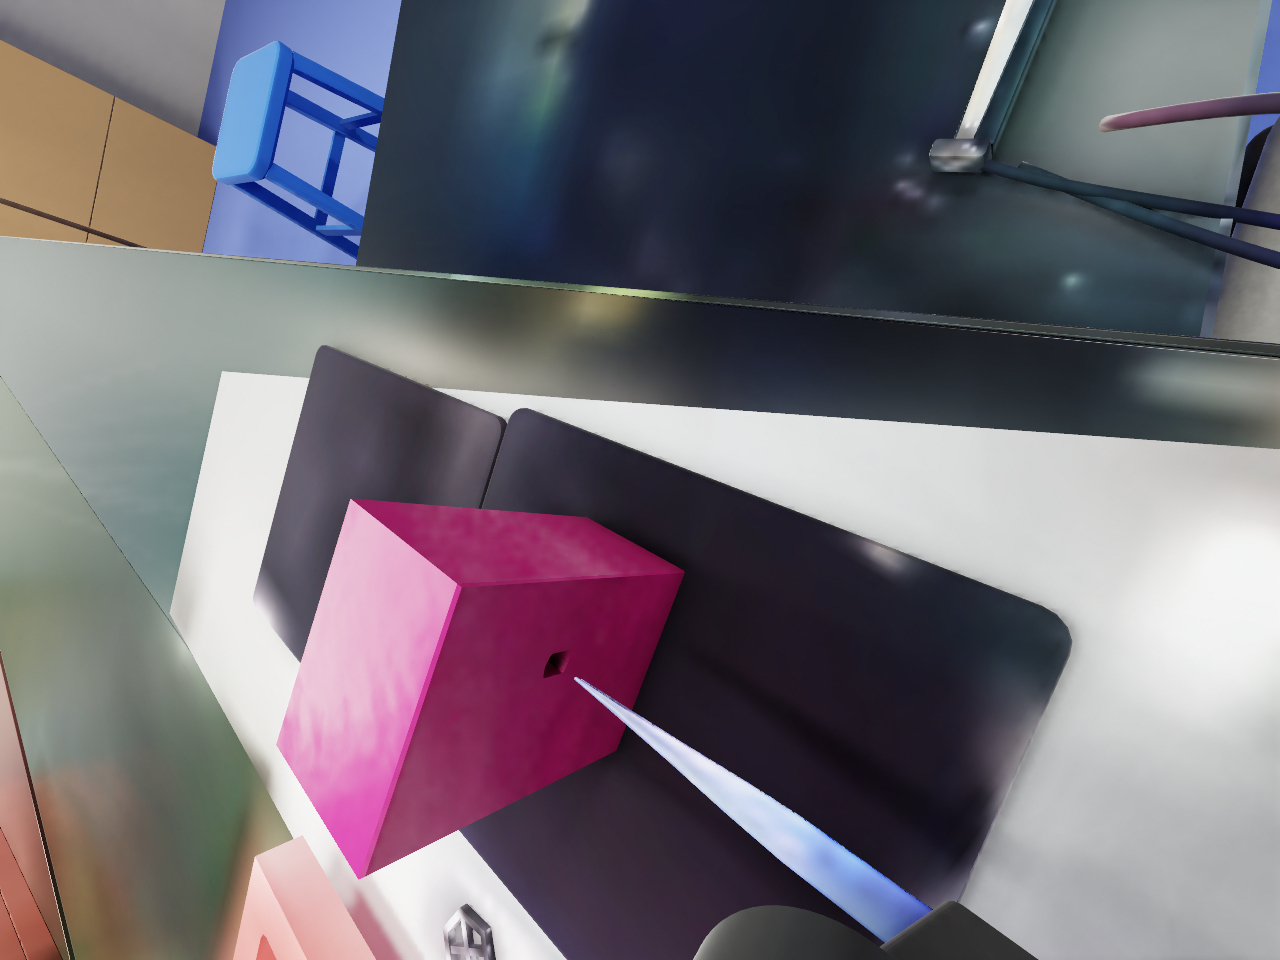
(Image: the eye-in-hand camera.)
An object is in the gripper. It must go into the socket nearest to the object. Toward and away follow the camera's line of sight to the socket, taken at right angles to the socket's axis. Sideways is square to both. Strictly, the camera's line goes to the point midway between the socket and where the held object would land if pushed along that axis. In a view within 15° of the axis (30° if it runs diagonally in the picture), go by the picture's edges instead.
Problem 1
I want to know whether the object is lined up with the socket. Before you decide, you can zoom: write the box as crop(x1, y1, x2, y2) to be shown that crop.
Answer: crop(430, 590, 680, 840)
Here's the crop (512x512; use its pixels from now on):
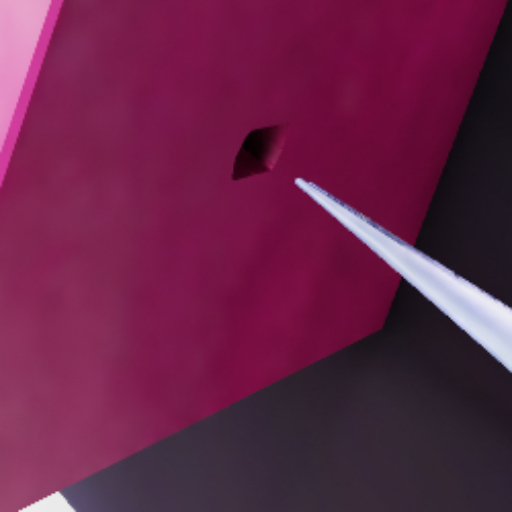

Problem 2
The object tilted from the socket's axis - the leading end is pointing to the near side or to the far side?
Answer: near side

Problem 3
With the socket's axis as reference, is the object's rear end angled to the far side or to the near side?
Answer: far side

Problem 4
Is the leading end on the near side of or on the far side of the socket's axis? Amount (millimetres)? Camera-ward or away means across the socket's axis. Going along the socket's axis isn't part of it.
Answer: 5.5 mm to the near side

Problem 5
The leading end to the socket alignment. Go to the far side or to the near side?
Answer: far side
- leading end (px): (303, 182)
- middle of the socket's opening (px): (260, 151)
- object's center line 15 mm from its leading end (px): (422, 271)
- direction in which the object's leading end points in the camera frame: [-0.81, -0.42, 0.42]
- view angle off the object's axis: 70°
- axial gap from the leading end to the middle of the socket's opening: 9.7 mm
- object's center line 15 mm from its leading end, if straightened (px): (413, 270)
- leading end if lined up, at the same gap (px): (321, 200)
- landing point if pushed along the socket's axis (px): (240, 132)
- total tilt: 10°
